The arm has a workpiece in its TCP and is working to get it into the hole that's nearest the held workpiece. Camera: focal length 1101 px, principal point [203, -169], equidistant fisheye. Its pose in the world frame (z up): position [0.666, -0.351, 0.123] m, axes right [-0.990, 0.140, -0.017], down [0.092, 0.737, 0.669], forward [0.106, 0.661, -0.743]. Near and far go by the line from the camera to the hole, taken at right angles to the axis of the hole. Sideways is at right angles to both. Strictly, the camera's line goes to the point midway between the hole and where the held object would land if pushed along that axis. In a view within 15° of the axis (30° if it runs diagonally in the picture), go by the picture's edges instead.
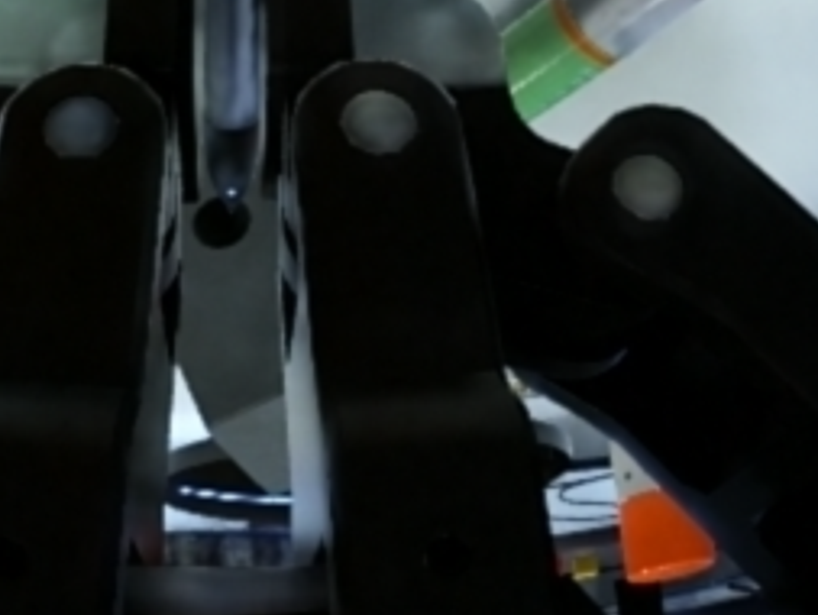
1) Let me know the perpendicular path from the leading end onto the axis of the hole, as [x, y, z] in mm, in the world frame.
[4.4, 0.6, -3.6]

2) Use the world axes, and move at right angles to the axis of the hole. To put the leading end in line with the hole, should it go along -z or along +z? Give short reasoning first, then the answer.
Move right ≈ -2.5 mm, along [-0.89, -0.12, -0.43]
Move farther from the camera ≈ 5.1 mm, along [0.43, 0.06, -0.90]
z: -2.5 × -0.43 + 5.1 × -0.9 = -3.5 mm
So: -z

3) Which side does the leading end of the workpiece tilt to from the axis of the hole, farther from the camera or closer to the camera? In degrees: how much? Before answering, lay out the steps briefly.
Leading end at [231, 208]
30 mm back along its center line: [231, 96]
If it were straight, that would be at [173, 101]
The difference has a component of 19.2 px closer to the camera
At about 6.14 px/mm, that's 19.2 / 6.14 = 3.1 mm
Its back end leans asin(3.1 / 30) = 6° that way, so its leading end points farther from the camera
So: Farther, 6 degrees

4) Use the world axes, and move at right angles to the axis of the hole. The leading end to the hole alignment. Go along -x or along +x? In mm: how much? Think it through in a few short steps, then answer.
Move right ≈ -2.5 mm, along [-0.89, -0.12, -0.43]
Move farther from the camera ≈ 5.1 mm, along [0.43, 0.06, -0.90]
x: -2.5 × -0.89 + 5.1 × 0.43 = 4.4 mm
So: +x, 4.4 mm

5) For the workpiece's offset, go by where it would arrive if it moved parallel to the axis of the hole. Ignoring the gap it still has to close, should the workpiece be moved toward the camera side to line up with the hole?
No

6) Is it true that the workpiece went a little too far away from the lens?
No

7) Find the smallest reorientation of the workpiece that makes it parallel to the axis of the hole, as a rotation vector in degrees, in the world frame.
[0, 0, 14]

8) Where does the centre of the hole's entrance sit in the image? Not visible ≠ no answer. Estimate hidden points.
[221, 221]

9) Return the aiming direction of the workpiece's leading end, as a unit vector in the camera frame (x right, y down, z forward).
[0.02, 0.75, 0.67]

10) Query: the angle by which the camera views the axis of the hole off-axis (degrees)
31 degrees

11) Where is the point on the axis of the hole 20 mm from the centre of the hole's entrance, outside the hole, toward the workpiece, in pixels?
[186, 160]

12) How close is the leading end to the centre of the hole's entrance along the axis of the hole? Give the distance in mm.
10.5 mm

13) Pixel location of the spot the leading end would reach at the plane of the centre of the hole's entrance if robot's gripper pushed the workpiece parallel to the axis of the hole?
[248, 238]
